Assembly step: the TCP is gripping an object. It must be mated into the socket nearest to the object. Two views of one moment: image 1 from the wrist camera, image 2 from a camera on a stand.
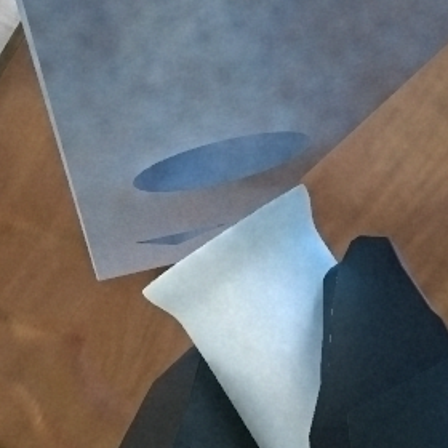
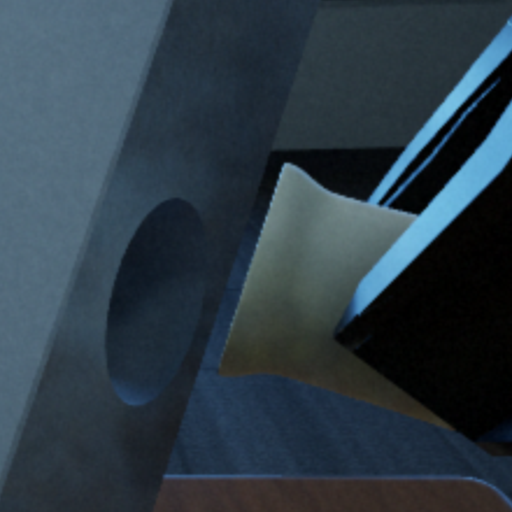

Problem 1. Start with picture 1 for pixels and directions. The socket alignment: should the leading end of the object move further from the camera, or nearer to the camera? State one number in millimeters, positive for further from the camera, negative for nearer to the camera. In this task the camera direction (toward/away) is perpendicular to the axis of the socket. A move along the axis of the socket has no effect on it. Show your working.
Picture 1: leading end at (223, 237), socket at (223, 164)
Picture 2: leading end at (250, 269), socket at (160, 303)
Let g be the gap along the axis, d the offset away from picture 1's camera, and s the offset to the right in picture 1
s ≈ -2.8 mm
In picture 1 it looks 11.0 mm out along the axis: 0.97 g + 0.22 d = 11.0
In picture 2 it looks -7.1 mm across the axis (down is positive): 1.0 d + 0.01 s = -7.1
Solving: g = 12.9 mm, d = -7.1 mm
So: 7.1

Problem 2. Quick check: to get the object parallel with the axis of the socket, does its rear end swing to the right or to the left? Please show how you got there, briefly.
Leading end at (223, 237)
20 mm back along its center line: (296, 348)
If it were straight, that would be at (255, 368)
The difference has a component of 44.5 px to the right
At about 6.66 px/mm, that's 44.5 / 6.66 = 6.7 mm
Its rear end leans asin(6.7 / 20) = 20° that way, so its leading end points to the left
So: Left

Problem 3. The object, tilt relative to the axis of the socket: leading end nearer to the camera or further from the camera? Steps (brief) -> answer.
If it were straight, the object would be seen about 83° from end-on
It's seen about 87° from end-on
Its rear end leans 87 - 83 = 4° further from the camera, so its leading end points nearer to the camera
So: Nearer

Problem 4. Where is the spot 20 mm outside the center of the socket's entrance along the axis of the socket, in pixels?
(252, 279)

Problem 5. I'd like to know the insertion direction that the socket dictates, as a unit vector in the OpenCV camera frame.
[-0.24, -0.94, 0.23]

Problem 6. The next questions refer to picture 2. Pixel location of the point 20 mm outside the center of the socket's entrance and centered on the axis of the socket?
(295, 333)

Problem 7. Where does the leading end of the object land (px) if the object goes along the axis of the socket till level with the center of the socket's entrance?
(163, 253)

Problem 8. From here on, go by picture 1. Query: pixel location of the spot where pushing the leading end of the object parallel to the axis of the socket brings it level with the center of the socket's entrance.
(204, 159)
